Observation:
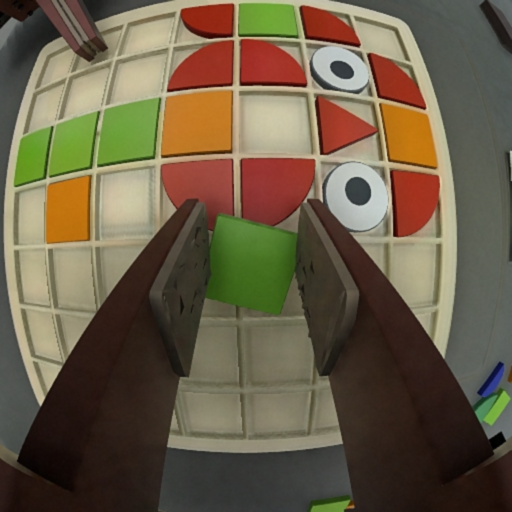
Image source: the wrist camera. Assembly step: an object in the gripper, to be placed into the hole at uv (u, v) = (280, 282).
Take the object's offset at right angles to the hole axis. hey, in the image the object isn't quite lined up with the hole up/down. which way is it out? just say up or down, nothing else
up

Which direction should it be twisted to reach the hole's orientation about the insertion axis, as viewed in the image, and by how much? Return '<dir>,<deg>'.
counterclockwise,15.5

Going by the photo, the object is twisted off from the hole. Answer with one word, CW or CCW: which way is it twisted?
CW

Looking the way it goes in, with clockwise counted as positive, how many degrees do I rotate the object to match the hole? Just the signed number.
-15.5

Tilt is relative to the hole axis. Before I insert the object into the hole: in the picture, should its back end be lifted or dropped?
Lifted

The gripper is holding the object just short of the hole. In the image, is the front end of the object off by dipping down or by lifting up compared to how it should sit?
up

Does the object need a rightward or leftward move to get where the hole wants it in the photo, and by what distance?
Rightward, 10 mm
